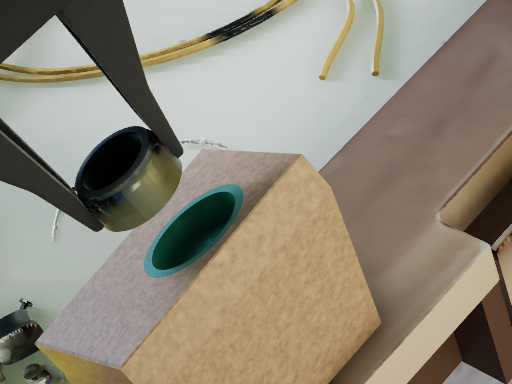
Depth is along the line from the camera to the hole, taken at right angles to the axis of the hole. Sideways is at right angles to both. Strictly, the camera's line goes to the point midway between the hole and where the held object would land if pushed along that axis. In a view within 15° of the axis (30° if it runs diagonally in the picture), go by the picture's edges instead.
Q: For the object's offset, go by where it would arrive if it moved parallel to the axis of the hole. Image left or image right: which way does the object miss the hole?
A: Image left

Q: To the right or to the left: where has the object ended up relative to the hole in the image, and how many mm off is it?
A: To the left, 4.2 mm

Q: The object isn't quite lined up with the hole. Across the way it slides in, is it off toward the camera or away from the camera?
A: away

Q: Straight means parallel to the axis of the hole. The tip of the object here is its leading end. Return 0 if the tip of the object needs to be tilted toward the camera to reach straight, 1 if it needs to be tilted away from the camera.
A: 0

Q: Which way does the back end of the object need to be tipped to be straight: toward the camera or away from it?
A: The back end needs to be tipped away from the camera.
